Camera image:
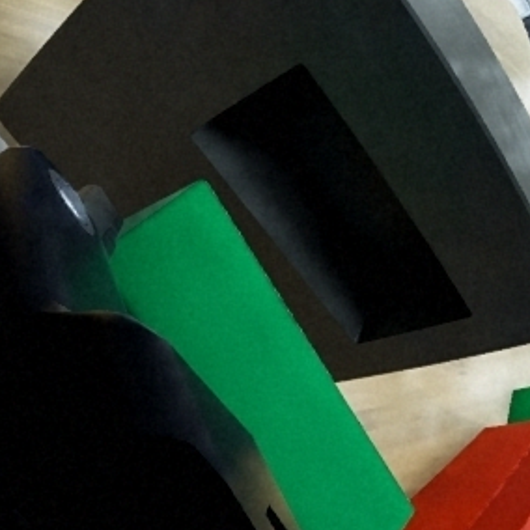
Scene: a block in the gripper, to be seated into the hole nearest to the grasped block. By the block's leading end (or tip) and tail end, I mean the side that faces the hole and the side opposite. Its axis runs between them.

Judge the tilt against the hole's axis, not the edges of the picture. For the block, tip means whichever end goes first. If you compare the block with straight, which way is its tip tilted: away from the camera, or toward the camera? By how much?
Toward the camera, 3 degrees
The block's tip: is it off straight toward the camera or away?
Toward, by 3°.
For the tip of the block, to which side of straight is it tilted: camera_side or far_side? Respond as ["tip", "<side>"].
["tip", "camera_side"]
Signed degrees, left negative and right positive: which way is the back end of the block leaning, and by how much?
-13°
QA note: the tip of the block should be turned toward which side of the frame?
Left
